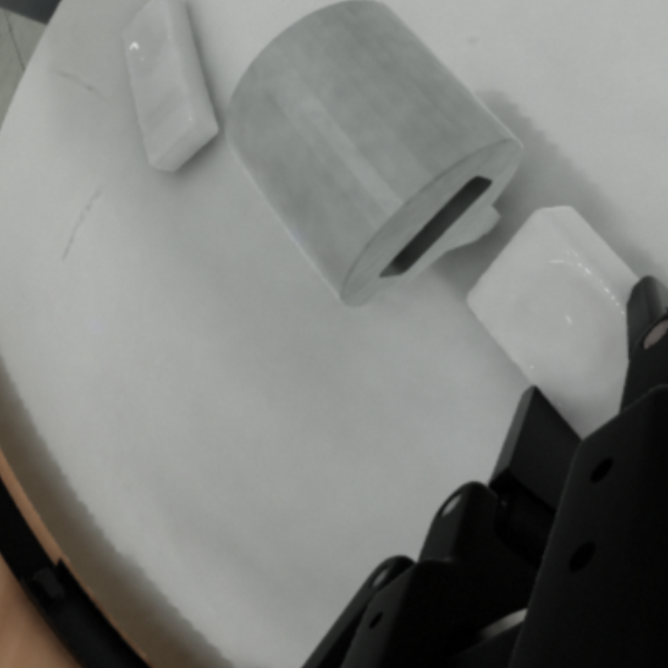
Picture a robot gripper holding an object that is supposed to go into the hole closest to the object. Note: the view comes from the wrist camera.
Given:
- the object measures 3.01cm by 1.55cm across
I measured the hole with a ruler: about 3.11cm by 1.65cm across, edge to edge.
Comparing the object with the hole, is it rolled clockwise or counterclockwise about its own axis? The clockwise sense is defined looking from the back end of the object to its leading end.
Counterclockwise

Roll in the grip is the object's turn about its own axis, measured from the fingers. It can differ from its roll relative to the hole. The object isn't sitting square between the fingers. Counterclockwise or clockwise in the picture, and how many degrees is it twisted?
Counterclockwise, 12°

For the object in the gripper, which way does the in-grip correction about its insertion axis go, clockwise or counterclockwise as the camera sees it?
clockwise

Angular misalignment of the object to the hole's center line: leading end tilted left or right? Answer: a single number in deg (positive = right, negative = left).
3

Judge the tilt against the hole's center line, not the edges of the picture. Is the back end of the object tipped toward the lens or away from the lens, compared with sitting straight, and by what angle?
Toward the lens, 12°

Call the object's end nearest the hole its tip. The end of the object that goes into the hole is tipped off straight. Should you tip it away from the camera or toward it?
toward

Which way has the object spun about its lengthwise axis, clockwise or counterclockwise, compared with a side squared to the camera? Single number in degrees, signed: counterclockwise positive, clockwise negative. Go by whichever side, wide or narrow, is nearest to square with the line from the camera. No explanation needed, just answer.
29

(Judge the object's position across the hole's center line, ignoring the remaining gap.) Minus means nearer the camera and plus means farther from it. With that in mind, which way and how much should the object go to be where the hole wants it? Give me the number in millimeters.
-4.6 mm

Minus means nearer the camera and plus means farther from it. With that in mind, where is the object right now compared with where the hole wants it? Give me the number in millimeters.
+4.6 mm
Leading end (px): (513, 249)
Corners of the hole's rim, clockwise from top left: (475, 173), (494, 181), (404, 274), (374, 279)
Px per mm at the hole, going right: 4.6

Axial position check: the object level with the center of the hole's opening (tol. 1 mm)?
No
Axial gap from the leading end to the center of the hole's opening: 14.4 mm
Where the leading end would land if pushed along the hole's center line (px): (470, 203)
